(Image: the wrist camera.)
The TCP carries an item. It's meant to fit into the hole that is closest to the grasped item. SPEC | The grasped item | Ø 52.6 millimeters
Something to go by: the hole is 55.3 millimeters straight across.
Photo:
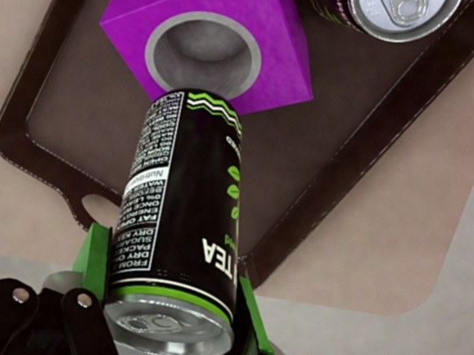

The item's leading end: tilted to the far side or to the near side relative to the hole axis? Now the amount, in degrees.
Far side, 4 deg

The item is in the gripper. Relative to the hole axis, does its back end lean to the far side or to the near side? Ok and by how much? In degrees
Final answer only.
Near side, 4 deg

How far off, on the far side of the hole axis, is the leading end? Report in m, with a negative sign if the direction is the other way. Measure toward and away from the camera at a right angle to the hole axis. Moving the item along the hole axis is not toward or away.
0.0210

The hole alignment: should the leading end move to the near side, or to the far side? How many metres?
Near side, 0.0210 m

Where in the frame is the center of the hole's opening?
(201, 62)

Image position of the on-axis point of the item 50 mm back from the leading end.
(183, 183)

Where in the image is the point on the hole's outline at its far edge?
(195, 97)

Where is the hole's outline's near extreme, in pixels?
(208, 20)

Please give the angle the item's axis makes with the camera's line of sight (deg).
42 deg

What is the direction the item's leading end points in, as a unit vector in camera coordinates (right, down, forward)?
[0.16, -0.69, 0.71]

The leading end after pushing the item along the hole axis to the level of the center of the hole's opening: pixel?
(198, 89)
